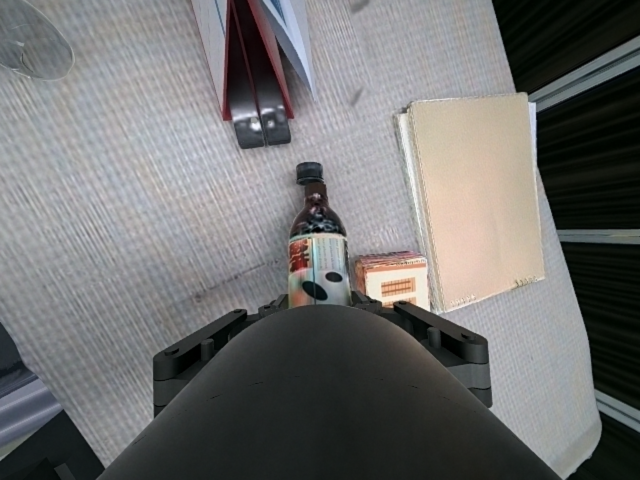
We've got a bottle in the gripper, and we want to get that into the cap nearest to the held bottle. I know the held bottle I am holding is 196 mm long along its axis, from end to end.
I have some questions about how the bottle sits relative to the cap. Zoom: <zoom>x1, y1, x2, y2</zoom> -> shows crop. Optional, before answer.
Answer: <zoom>270, 160, 380, 270</zoom>
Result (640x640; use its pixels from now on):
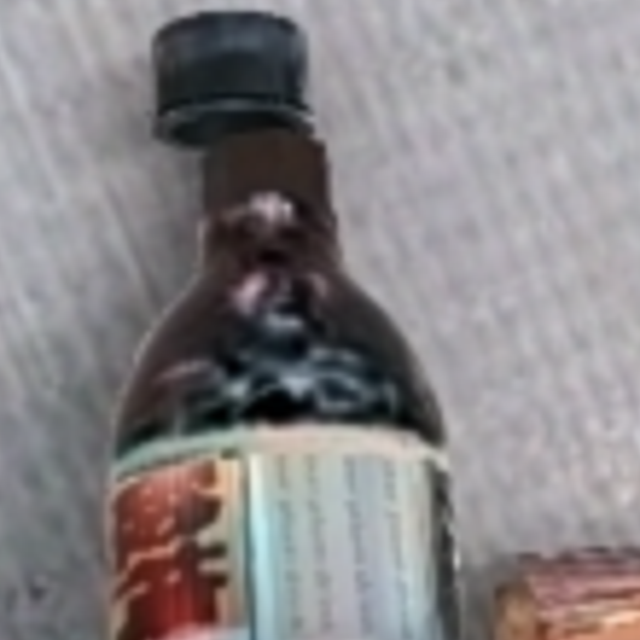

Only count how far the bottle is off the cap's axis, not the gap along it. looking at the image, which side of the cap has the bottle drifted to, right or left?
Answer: right

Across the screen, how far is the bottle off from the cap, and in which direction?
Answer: 6 mm to the right

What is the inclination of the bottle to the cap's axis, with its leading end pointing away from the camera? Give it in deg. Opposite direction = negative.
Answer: +15

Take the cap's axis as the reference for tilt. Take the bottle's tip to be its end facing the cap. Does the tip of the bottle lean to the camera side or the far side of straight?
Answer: It leans to the far side, by 15°.

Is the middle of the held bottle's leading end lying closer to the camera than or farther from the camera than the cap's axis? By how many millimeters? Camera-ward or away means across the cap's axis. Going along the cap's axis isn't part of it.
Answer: Unclear from this view: somewhere between 9 mm closer and 9 mm farther. A closer look or another angle would help.

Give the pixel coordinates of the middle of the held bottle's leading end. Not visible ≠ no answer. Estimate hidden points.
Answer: [266, 162]

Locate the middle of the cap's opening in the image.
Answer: [233, 132]

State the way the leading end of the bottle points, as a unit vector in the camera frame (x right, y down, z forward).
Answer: [-0.04, -0.97, 0.22]

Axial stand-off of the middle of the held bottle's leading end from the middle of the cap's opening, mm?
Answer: 6 mm

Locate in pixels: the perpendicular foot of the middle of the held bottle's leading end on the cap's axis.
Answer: [235, 163]

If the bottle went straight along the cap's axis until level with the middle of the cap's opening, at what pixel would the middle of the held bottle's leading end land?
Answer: [265, 132]
